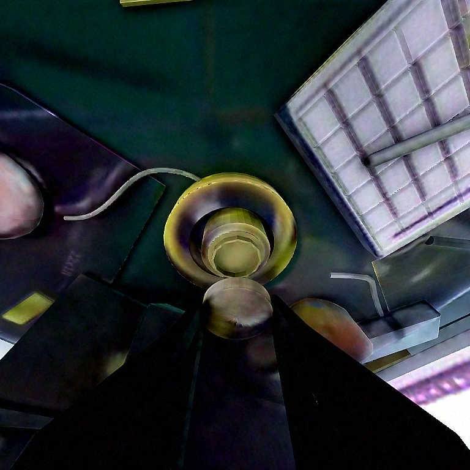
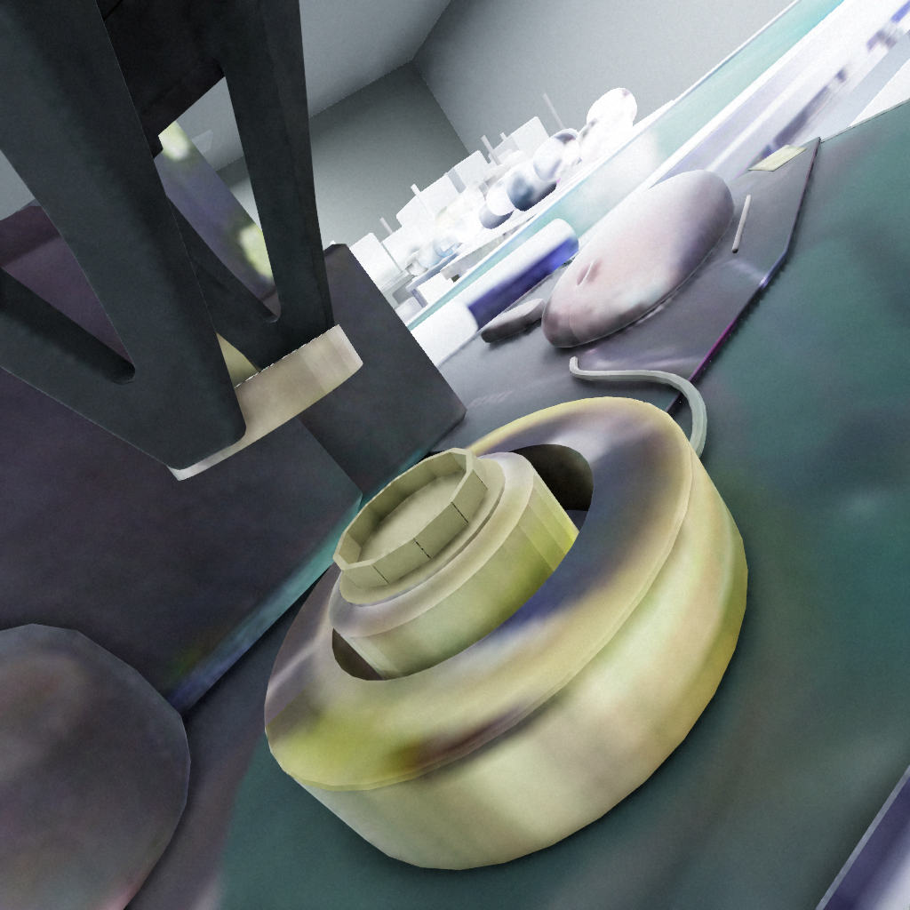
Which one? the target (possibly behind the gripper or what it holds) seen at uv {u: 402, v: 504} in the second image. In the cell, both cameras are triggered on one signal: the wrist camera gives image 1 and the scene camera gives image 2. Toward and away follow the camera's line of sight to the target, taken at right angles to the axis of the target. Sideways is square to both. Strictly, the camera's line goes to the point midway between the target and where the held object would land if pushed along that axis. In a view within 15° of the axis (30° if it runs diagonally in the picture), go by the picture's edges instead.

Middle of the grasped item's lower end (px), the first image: (236, 304)
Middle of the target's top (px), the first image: (236, 260)
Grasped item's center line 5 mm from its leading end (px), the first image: (236, 311)
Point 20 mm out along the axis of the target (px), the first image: (238, 281)
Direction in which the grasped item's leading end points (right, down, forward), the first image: [0.00, -0.44, 0.90]
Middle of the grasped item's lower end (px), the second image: (273, 417)
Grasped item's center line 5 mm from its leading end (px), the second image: (257, 395)
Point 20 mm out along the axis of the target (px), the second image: (336, 425)
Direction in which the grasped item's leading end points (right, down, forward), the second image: [0.49, 0.81, 0.30]
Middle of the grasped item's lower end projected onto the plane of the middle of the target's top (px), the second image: (364, 520)
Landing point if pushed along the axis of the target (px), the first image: (234, 272)
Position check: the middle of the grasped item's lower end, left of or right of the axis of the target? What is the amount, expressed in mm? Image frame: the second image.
Left, 7.8 mm
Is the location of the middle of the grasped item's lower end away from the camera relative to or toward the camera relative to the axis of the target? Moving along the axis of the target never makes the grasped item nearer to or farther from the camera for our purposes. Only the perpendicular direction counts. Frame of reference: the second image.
Away
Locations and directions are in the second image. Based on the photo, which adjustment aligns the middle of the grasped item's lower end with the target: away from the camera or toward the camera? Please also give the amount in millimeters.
Toward, 7.7 mm
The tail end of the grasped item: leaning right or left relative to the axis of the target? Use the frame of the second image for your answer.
Right
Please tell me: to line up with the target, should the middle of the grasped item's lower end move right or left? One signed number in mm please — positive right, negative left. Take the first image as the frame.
2.2
